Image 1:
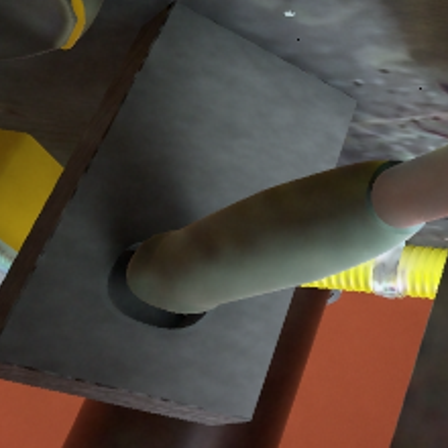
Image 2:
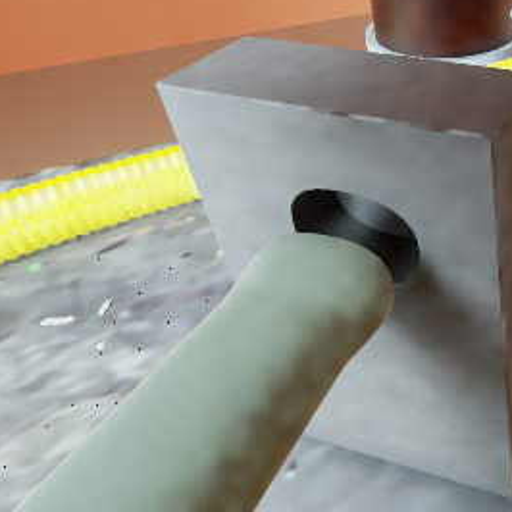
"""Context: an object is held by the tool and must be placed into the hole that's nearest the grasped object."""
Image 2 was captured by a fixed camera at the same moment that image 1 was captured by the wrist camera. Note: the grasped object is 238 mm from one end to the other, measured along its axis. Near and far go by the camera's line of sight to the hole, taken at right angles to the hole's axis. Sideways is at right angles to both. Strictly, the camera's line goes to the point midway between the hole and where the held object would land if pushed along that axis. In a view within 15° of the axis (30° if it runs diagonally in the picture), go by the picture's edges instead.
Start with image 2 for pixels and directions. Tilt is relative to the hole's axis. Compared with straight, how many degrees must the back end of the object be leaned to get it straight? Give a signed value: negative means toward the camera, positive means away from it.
+7°
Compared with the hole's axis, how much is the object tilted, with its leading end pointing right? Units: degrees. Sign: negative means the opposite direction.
-1
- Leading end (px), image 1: (176, 274)
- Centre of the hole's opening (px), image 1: (164, 284)
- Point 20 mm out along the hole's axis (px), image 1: (196, 273)
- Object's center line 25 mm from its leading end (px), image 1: (207, 264)
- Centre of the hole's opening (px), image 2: (354, 237)
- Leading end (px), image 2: (335, 272)
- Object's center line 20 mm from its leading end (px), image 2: (272, 349)
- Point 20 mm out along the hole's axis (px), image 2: (292, 309)
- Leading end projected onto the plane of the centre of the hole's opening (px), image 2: (360, 243)
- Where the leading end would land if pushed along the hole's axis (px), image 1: (162, 279)
